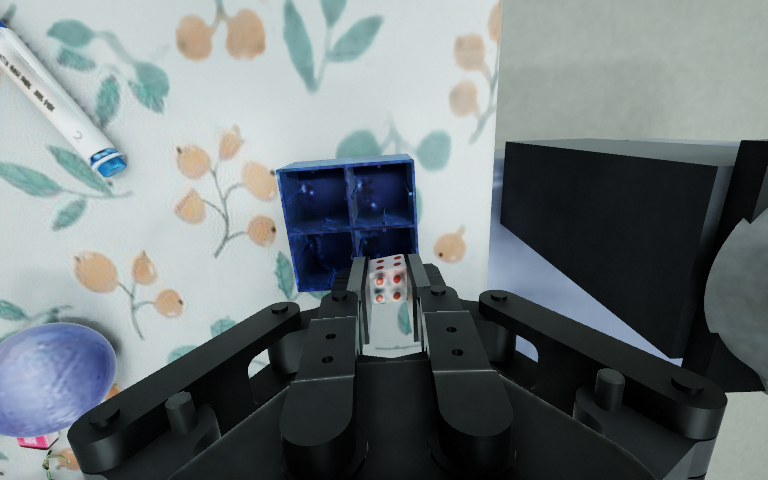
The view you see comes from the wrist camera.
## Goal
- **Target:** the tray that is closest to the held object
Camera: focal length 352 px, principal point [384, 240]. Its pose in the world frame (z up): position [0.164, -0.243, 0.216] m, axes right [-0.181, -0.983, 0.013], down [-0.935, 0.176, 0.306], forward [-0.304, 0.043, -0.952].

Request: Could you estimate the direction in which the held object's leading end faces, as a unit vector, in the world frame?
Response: [0.01, 0.01, -1.00]
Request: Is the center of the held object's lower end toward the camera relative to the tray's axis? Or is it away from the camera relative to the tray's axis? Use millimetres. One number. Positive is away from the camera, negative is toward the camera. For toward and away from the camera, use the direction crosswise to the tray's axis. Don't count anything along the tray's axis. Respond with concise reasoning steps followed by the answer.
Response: Leading end at [387, 271], tray at [386, 257]
Gap along the axis ≈ 11.9 mm
Pushed straight in, it lands at [387, 261]
Its miss has a component of 4.2 px away from the camera
Scale that way ≈ 1.91 px/mm
Offset = 4.2 / 1.91 = 2.2 mm
So: +2.2
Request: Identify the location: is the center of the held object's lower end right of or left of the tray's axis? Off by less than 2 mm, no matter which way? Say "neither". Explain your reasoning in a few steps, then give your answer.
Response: Leading end at [387, 271], tray at [386, 257]
Gap along the axis ≈ 11.9 mm
Pushed straight in, it lands at [387, 261]
Its miss has a component of 0.5 px right
Scale that way ≈ 2.05 px/mm
Offset = 0.5 / 2.05 = 0.2 mm
So: neither
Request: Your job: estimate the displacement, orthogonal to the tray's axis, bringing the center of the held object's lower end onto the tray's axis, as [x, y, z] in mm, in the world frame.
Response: [2.2, 0.0, 0.0]
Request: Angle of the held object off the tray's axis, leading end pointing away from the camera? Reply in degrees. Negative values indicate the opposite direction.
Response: -1
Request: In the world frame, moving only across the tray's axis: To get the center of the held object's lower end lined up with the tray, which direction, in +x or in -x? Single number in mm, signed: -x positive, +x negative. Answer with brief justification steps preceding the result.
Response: Move right ≈ -0.3 mm, along [-0.13, -0.99, 0.00]
Move away from the camera ≈ -2.2 mm, along [-0.99, 0.13, 0.00]
x: -0.3 × -0.13 + -2.2 × -0.99 = 2.2 mm
So: -2.2
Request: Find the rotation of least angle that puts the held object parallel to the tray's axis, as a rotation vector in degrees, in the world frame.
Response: [0, 1, 0]
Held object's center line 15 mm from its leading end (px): [388, 285]
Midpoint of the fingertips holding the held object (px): [388, 281]
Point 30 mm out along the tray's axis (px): [387, 283]
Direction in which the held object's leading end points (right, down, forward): [-0.02, -0.32, 0.95]
